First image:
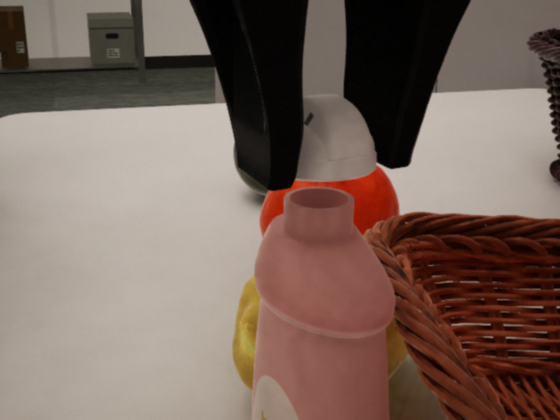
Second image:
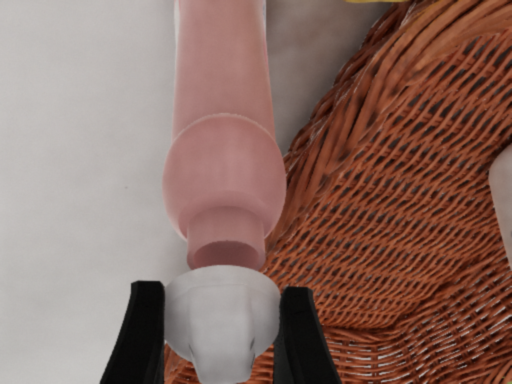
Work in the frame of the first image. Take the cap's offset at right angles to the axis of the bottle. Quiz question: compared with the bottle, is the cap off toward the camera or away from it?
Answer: Toward it
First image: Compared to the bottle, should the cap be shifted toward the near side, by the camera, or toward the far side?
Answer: Toward the far side, 3.6 mm.
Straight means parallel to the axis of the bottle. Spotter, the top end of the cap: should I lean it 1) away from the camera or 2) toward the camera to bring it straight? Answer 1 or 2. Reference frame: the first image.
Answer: 2
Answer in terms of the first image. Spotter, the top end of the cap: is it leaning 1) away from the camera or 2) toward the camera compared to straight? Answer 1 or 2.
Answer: 1
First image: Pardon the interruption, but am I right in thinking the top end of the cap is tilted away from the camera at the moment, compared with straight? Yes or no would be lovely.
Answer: Yes
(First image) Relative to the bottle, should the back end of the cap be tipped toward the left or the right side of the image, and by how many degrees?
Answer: Toward the right side, 2 degrees
